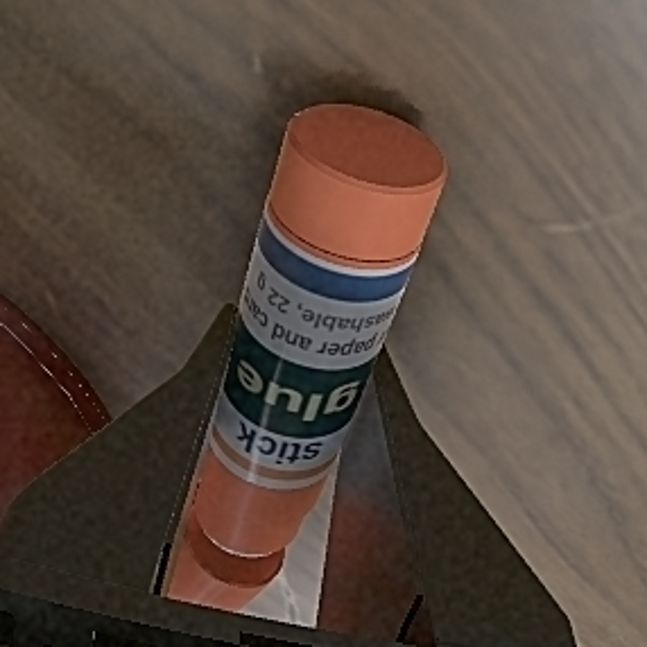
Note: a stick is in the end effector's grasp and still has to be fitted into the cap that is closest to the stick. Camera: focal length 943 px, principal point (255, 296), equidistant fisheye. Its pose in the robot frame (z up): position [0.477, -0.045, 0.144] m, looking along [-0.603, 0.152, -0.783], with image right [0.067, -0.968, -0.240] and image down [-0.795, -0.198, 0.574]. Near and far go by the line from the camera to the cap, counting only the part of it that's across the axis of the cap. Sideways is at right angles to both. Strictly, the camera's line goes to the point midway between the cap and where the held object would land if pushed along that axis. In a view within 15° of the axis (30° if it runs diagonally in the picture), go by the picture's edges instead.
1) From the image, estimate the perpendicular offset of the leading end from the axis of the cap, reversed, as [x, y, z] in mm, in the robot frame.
[-0.6, -1.4, -1.7]
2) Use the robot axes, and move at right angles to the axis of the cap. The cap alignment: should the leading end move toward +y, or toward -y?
-y
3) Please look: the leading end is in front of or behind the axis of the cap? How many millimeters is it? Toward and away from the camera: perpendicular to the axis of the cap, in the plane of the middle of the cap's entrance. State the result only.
In front, 2 mm
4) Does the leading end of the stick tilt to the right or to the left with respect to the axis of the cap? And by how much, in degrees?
Right, 15°
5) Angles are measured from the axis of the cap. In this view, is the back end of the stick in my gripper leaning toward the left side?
Yes
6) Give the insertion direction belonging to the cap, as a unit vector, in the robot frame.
[-0.92, 0.40, 0.00]
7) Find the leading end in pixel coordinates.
(245, 520)
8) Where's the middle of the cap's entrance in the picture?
(234, 537)
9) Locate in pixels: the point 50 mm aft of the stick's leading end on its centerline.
(300, 355)
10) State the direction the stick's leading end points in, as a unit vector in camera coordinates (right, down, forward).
[-0.21, 0.76, 0.62]
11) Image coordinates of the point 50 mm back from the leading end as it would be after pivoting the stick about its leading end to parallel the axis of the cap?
(366, 384)
